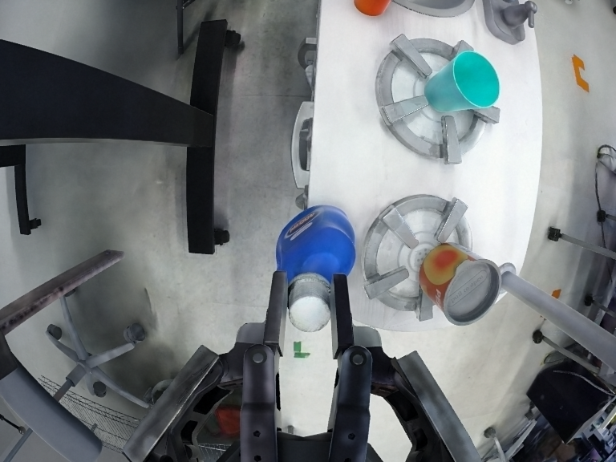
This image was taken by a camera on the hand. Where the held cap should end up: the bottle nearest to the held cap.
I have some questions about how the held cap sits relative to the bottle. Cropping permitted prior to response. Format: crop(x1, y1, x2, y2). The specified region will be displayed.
crop(250, 240, 350, 340)
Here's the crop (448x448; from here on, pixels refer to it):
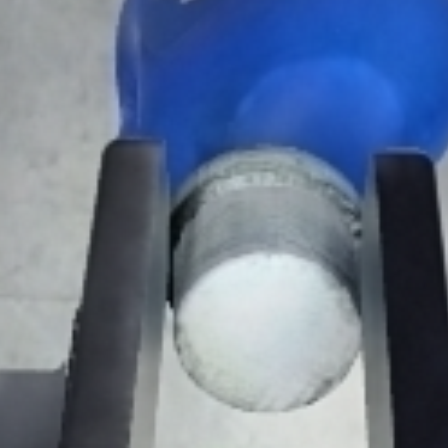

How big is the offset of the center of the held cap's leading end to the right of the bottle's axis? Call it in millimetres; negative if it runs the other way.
-5.0

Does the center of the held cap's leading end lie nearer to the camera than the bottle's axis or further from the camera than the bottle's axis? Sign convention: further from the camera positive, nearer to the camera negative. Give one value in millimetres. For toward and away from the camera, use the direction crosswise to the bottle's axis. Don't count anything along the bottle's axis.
-0.7

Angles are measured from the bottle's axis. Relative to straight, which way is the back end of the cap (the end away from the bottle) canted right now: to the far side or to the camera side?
Camera side
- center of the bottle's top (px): [298, 174]
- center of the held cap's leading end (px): [266, 241]
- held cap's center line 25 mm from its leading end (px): [267, 339]
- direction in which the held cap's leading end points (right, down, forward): [0.00, -0.18, 0.98]
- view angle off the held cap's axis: 24.1°
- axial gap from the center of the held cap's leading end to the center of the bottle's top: 20.5 mm
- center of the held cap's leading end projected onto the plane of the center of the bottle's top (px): [262, 172]
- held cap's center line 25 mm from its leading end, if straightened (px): [272, 351]
